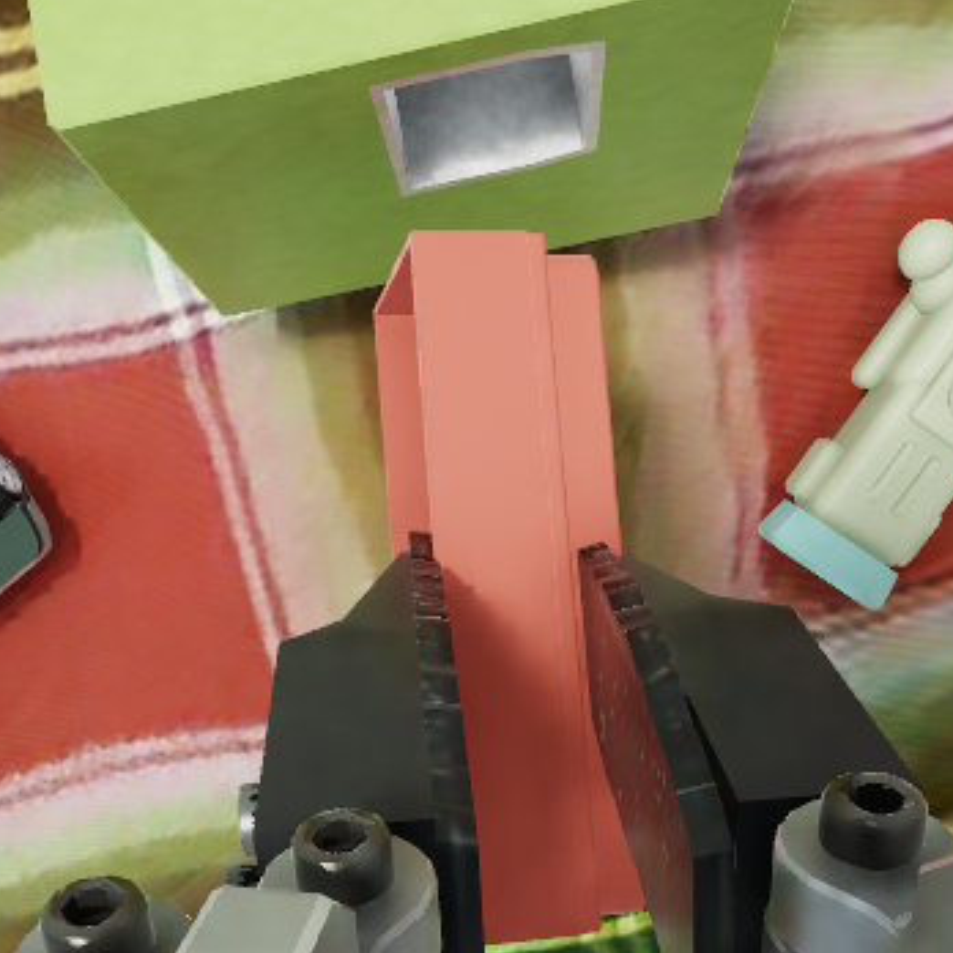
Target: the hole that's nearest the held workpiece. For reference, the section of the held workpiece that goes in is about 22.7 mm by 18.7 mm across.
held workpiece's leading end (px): (478, 273)
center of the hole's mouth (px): (493, 124)
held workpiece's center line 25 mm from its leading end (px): (497, 511)
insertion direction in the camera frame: [-0.17, -0.98, 0.04]
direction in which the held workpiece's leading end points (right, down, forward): [-0.07, -1.00, 0.06]
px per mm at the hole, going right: 9.7

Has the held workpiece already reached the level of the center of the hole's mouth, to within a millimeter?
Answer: no
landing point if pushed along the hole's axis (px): (453, 131)

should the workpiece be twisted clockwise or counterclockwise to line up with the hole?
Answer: counterclockwise

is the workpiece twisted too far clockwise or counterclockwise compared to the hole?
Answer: clockwise

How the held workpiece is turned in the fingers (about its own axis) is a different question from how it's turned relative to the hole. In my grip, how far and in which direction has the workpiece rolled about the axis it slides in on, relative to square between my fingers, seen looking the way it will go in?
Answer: 11° clockwise

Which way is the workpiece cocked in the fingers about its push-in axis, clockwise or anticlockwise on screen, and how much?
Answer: clockwise, 11°

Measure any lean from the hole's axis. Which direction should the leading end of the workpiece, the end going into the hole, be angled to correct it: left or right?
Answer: left

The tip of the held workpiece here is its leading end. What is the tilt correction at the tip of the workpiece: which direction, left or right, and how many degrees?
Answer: Left, 5°
